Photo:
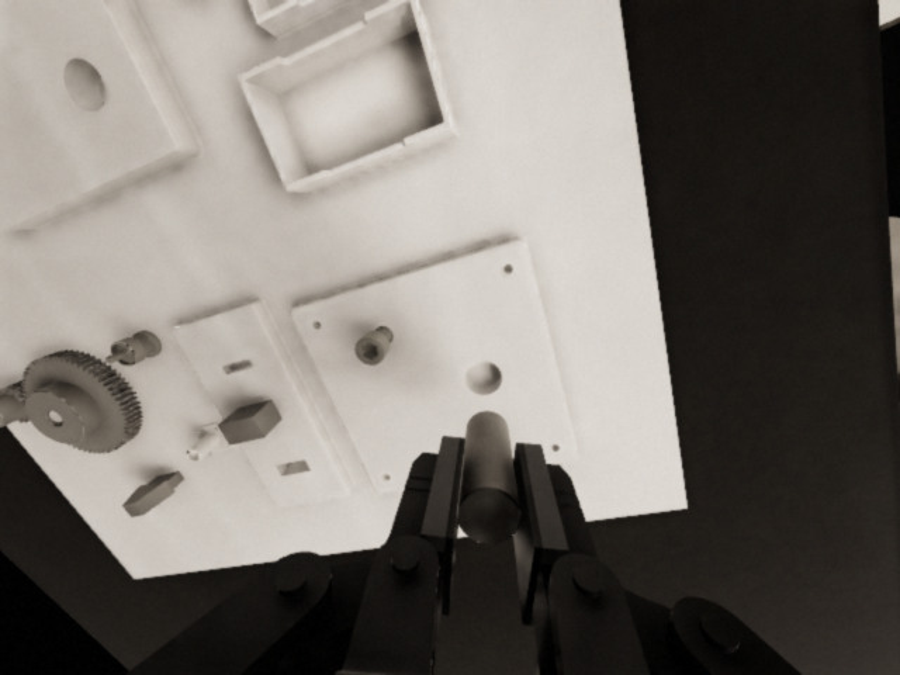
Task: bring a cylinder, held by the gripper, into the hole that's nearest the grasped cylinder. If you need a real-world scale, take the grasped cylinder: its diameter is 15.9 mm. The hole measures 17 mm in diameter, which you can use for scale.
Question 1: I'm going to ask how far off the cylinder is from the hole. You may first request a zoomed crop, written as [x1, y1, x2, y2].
[300, 270, 620, 590]
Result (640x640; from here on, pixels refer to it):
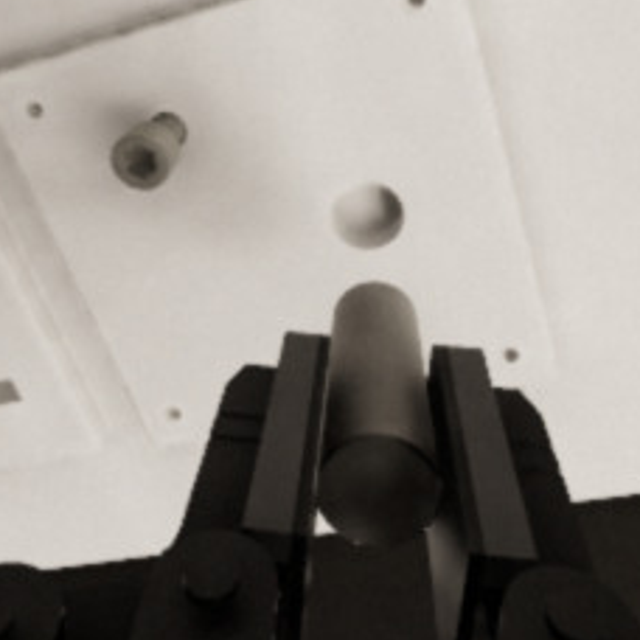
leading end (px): [374, 319]
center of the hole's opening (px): [365, 216]
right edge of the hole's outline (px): [403, 219]
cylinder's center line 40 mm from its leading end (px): [376, 448]
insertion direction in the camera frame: [0.12, -0.36, 0.92]
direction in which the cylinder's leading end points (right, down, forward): [0.09, -0.19, 0.98]
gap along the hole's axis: 33.3 mm
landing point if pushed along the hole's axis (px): [379, 234]
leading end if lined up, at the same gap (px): [358, 298]
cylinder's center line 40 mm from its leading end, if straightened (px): [366, 491]
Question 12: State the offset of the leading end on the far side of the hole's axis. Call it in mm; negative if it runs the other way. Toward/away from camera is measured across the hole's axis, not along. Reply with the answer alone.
+4.4
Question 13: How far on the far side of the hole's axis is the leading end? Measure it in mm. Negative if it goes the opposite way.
+4.4
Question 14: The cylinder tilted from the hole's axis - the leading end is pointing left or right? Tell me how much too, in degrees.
left, 1°
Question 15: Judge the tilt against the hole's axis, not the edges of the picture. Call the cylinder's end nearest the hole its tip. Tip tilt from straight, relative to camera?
10° away from the camera.
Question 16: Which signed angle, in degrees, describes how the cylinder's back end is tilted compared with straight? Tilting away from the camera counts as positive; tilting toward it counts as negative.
-10°
